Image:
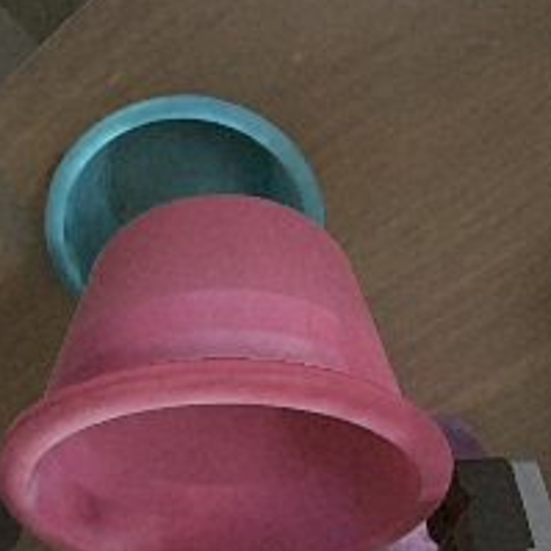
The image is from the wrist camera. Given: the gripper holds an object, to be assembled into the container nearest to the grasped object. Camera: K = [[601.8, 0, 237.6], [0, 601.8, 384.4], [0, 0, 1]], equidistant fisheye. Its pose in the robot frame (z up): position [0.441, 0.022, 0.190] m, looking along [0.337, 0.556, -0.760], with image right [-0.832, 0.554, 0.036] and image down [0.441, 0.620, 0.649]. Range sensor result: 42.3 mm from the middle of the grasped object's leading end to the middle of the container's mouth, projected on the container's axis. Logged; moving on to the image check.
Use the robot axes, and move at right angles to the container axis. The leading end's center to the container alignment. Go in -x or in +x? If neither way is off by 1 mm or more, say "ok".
+x
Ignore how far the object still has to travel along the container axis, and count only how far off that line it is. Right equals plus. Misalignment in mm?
9 mm
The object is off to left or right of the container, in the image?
Right
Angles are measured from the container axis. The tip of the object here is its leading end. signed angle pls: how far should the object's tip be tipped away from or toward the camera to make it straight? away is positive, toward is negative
+13°
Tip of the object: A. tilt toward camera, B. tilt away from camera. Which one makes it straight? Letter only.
B
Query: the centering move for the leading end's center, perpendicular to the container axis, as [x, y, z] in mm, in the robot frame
[11.9, 0.4, 0.0]
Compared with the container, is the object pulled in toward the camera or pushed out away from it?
Pulled in
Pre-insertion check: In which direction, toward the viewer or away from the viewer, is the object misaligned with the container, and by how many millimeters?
Toward the viewer, 8 mm
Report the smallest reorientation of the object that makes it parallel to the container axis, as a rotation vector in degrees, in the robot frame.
[11, -8, 0]
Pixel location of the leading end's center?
(221, 298)
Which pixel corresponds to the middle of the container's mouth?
(182, 236)
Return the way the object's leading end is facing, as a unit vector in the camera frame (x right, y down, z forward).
[-0.02, -0.81, 0.59]
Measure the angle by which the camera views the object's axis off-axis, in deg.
45°
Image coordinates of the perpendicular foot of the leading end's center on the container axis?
(174, 327)
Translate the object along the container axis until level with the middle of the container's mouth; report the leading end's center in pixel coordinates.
(219, 211)
